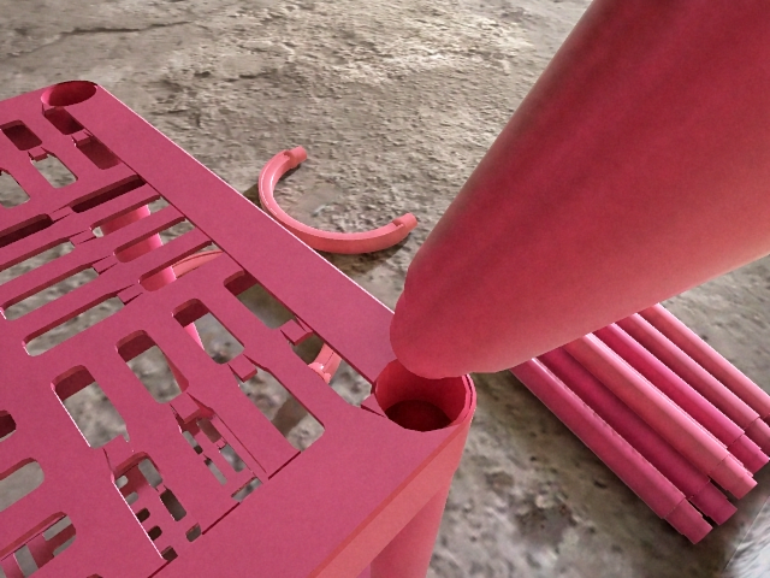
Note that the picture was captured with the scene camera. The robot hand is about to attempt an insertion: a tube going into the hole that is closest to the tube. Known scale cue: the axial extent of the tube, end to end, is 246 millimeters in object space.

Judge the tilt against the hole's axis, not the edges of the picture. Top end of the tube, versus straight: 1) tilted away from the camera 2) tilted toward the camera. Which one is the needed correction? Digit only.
1
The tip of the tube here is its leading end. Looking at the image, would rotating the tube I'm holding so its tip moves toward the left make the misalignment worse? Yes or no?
Yes
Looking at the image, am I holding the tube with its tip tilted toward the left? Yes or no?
Yes
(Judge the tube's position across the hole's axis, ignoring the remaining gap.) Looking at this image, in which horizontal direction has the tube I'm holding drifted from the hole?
To the right.
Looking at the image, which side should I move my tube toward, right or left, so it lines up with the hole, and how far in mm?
Left, 1 mm
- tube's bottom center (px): (431, 335)
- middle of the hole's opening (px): (420, 390)
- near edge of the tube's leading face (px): (421, 377)
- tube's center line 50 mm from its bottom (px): (559, 229)
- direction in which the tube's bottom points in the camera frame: [-0.22, 0.33, 0.92]
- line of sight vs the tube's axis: 23 deg
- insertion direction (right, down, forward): [-0.02, 0.68, 0.73]
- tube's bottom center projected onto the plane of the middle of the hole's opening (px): (424, 390)
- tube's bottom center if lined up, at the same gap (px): (427, 335)
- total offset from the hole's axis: 1 mm
